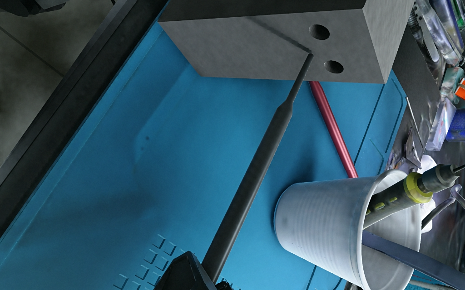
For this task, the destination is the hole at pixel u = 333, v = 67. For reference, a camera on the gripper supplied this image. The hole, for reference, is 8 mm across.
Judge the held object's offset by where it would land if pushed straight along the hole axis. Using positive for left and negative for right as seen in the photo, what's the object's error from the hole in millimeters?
+10.0 mm
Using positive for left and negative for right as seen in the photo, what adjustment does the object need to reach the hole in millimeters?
-10.0 mm
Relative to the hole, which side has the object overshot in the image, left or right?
Left
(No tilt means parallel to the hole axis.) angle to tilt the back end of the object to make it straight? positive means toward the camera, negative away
-14°
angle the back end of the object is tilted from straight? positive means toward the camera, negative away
+14°
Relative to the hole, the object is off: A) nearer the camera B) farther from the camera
A
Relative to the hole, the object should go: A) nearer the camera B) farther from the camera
B
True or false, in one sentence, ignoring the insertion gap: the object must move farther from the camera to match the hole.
True, it must move farther from the camera.
